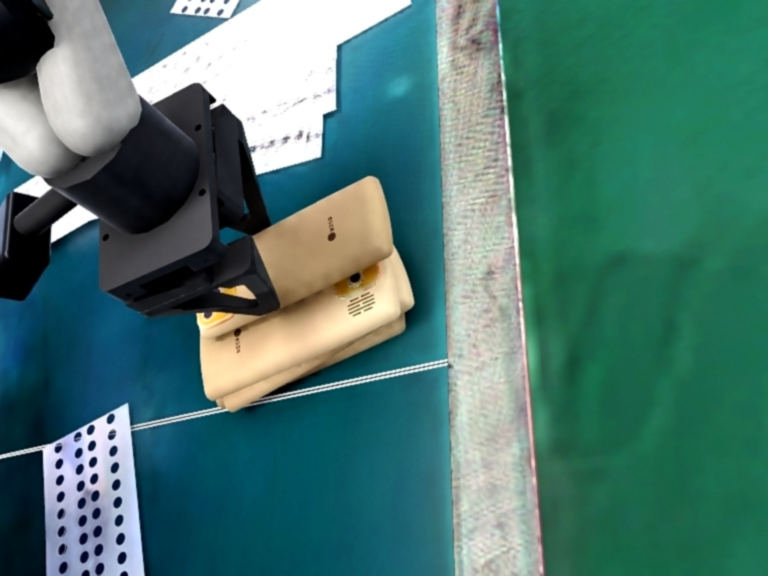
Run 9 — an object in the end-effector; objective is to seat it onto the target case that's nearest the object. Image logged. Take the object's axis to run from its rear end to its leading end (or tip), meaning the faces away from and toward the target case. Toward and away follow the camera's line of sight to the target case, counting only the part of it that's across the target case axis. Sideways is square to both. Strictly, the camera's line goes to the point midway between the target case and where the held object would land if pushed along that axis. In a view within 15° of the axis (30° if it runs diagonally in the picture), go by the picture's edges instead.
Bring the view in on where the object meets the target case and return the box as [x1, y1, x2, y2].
[70, 90, 490, 510]
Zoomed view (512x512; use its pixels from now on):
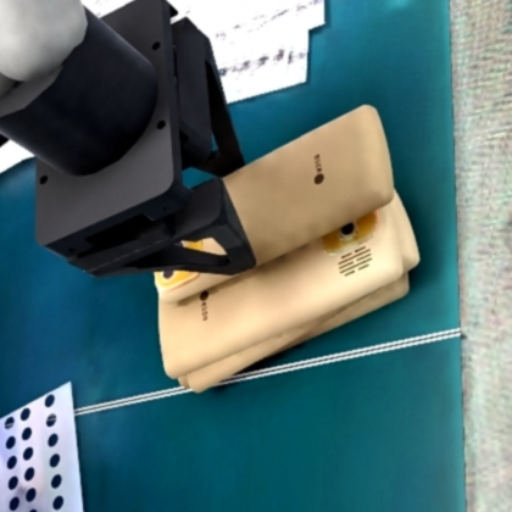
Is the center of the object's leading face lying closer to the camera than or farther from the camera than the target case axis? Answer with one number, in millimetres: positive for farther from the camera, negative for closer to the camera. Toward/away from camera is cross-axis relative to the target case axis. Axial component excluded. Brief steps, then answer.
Leading end at (267, 209), target case at (264, 275)
Gap along the axis ≈ 8.0 mm
Pushed straight on, it lands at (277, 216)
Its miss has a component of 22.8 px farther from the camera
Scale that way ≈ 1.52 px/mm
Offset = 22.8 / 1.52 = 15.0 mm
Answer: +15.0
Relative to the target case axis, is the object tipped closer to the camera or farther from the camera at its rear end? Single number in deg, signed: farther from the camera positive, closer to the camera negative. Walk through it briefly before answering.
Leading end at (267, 209)
10 mm back along its center line: (255, 201)
If it were straight, that would be at (255, 200)
The difference has a component of 0.2 px farther from the camera
At about 1.5 px/mm, that's 0.2 / 1.5 = 0.1 mm
Its rear end leans asin(0.1 / 10) = 1° that way, so its leading end points closer to the camera
Answer: +1
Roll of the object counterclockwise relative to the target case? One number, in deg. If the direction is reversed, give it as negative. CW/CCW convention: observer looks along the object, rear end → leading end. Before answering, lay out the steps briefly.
Across its leading end, its midline runs from (159, 263) to (388, 149)
Matched to the target case, that would run from (159, 267) to (387, 145)
So it's rolled about 2° clockwise
Answer: -2
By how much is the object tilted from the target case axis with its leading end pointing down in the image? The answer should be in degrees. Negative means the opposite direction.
-1
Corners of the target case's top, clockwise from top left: (156, 285), (370, 178), (390, 264), (163, 369)
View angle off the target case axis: 42°
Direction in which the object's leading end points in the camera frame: [0.51, 0.37, 0.78]
